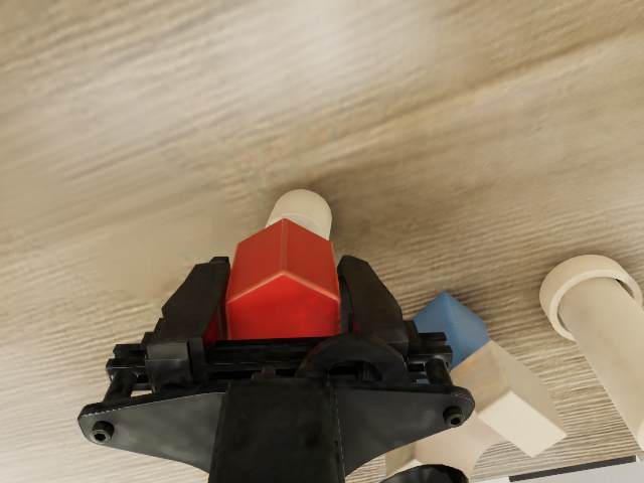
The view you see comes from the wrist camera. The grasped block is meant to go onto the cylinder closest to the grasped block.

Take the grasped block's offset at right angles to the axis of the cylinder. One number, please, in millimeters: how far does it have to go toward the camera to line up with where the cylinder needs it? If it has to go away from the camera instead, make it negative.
+4.2 mm
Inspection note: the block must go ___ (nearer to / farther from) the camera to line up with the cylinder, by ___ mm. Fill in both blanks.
Nearer to, 4.2 mm
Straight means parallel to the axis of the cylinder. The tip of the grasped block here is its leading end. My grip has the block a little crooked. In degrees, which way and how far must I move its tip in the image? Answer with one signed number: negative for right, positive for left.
-8°
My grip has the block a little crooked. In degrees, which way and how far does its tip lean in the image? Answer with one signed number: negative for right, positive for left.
8°
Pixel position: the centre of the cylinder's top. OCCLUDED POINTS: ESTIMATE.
(294, 244)
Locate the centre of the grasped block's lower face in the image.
(285, 266)
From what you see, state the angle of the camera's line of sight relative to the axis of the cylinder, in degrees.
28°
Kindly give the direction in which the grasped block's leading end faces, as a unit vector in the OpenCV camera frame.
[-0.06, -0.47, 0.88]
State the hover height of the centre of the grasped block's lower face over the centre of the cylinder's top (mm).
12.1 mm
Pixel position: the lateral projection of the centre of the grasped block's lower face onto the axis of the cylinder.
(289, 258)
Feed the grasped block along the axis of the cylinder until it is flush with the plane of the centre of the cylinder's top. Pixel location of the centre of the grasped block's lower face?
(289, 252)
